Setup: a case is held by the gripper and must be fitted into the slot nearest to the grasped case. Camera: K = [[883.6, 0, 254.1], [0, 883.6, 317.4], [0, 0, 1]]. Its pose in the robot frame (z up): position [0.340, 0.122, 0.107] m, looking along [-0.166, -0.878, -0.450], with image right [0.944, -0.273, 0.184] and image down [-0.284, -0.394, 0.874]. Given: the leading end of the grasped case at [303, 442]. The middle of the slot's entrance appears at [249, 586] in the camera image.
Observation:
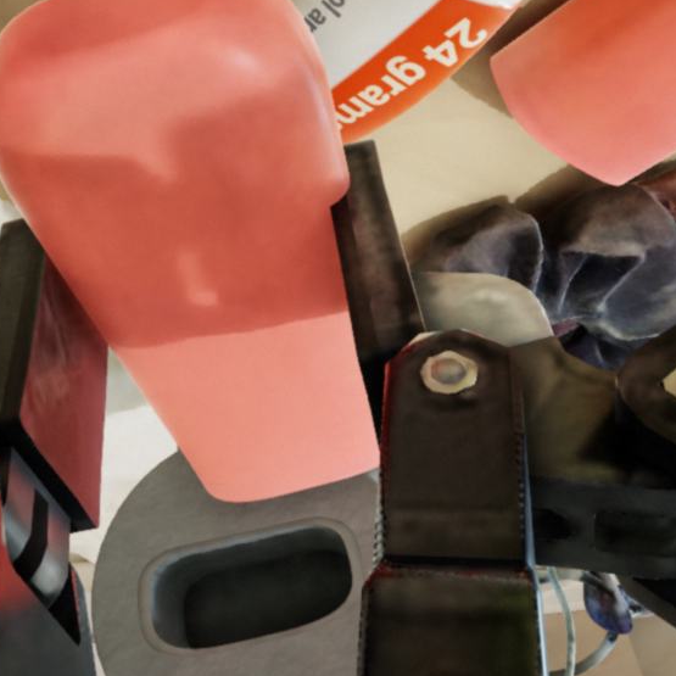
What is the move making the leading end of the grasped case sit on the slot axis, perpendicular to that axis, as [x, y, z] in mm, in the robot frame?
[-18.4, 1.9, 20.8]
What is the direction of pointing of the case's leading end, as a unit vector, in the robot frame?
[-0.08, -0.99, 0.09]
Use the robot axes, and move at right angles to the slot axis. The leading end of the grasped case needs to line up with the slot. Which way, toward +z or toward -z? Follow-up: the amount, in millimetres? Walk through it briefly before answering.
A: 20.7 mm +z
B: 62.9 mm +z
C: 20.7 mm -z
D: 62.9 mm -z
Move to the right ≈ -14.3 mm, along [0.98, -0.10, 0.19]
Move toward the bottom of the picture ≈ 23.9 mm, along [-0.19, 0.02, 0.98]
z: -14.3 × 0.19 + 23.9 × 0.98 = 20.7 mm
Answer: A
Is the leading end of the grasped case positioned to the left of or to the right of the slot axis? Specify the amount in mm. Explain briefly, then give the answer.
Leading end at [303, 442], slot at [249, 586]
Gap along the axis ≈ 20.4 mm
Pushed straight in, it lands at [315, 470]
Its miss has a component of 67.2 px to the right
Scale that way ≈ 4.69 px/mm
Offset = 67.2 / 4.69 = 14.3 mm
Answer: right, 14.3 mm
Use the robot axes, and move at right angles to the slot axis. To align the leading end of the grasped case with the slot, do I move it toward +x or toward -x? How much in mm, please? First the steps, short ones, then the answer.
Move to the right ≈ -14.3 mm, along [0.98, -0.10, 0.19]
Move toward the bottom of the picture ≈ 23.9 mm, along [-0.19, 0.02, 0.98]
x: -14.3 × 0.98 + 23.9 × -0.19 = -18.6 mm
Answer: -x, 18.6 mm
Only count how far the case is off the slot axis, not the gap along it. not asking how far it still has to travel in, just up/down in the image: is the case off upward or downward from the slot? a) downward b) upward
b
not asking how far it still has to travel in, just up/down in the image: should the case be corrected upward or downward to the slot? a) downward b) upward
a
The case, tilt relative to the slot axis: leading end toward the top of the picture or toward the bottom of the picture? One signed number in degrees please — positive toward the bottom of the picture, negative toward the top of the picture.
5
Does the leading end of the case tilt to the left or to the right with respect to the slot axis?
right
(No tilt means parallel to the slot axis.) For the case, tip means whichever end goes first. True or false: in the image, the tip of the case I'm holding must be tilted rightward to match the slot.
False
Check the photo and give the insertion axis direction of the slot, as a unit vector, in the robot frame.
[-0.10, -0.99, 0.00]
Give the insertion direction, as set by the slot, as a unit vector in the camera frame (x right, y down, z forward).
[0.17, 0.42, 0.89]
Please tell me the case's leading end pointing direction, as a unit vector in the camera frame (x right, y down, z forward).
[0.22, 0.49, 0.84]
